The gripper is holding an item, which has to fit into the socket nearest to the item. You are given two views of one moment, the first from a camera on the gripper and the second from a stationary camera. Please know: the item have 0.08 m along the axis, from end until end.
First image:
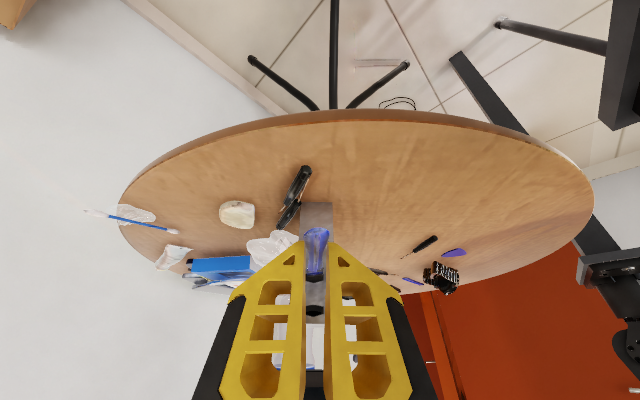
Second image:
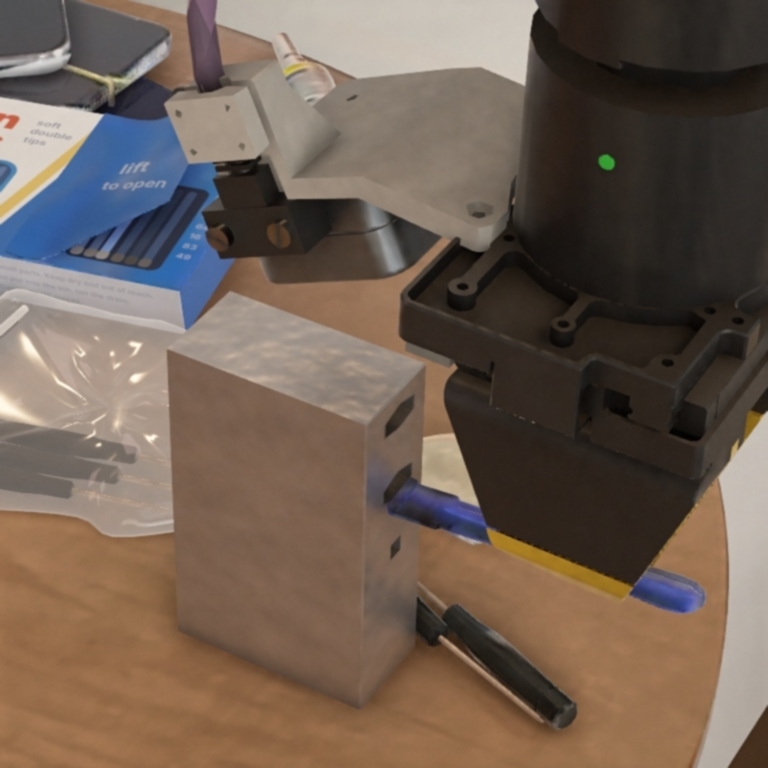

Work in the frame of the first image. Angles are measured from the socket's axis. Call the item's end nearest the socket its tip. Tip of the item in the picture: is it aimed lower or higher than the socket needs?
higher

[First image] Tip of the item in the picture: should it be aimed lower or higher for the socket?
lower

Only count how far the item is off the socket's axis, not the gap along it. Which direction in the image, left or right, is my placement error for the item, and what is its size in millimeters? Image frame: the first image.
Right, 1 mm

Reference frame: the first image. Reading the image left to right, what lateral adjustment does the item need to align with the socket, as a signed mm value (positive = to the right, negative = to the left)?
-1 mm

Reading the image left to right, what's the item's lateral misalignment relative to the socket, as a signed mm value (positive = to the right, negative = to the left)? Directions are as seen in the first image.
+1 mm

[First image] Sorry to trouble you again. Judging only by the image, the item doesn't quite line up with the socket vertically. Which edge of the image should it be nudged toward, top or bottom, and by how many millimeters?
Bottom, 3 mm

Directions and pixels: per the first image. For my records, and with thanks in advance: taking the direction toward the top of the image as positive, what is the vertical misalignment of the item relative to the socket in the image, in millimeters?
+3 mm

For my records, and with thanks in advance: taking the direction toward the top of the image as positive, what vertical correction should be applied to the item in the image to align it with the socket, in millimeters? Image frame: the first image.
-3 mm

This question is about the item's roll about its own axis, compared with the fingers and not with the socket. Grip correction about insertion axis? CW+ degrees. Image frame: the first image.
+7.2°

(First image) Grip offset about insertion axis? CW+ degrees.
-7.2°

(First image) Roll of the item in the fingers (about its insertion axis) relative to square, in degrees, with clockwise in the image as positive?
-7.2°
